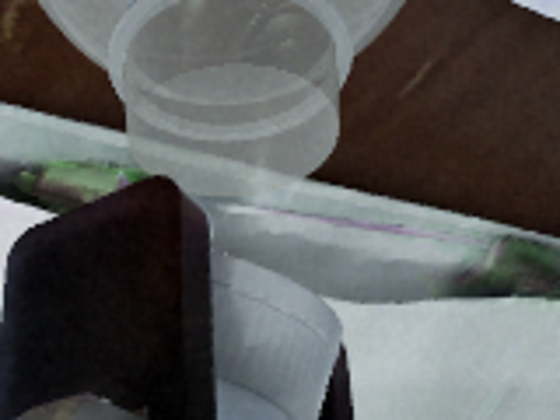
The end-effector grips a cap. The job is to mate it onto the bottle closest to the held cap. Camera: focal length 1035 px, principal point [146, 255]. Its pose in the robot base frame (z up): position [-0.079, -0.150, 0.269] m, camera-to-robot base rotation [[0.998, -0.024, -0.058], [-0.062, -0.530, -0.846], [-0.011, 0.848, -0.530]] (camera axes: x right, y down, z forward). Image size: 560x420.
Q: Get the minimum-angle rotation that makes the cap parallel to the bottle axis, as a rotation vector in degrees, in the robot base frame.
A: [-9, 17, 0]
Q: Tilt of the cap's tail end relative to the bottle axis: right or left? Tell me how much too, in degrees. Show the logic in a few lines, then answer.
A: Leading end at [218, 298]
10 mm back along its center line: [193, 381]
If it were straight, that would be at [220, 379]
The difference has a component of 27.6 px left
At about 9.18 px/mm, that's 27.6 / 9.18 = 3.0 mm
Its tail end leans asin(3.0 / 10) = 17° that way, so its leading end points right
So: 17 degrees left
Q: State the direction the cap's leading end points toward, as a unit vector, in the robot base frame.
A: [0.30, 0.16, -0.94]
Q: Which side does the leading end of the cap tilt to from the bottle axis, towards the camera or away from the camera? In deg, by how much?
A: 9 degrees towards
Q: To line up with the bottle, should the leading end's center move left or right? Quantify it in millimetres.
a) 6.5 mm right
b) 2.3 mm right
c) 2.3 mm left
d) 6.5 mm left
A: b
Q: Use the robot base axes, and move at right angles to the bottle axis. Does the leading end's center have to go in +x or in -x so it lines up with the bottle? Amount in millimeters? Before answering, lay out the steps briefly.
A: Move right ≈ 2.3 mm, along [1.00, 0.02, 0.00]
Move away from the camera ≈ -7.3 mm, along [0.02, -1.00, 0.00]
x: 2.3 × 1.0 + -7.3 × 0.02 = 2.2 mm
So: 2.2 mm +x
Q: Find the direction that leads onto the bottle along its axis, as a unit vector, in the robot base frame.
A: [0.00, 0.00, -1.00]
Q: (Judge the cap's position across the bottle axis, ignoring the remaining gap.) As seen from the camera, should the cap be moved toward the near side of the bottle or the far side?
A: near
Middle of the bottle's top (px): [232, 136]
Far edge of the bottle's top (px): [233, 198]
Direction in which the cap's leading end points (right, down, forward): [0.30, -0.89, 0.34]
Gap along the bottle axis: 17.4 mm
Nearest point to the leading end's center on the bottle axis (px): [237, 264]
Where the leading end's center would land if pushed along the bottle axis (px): [214, 174]
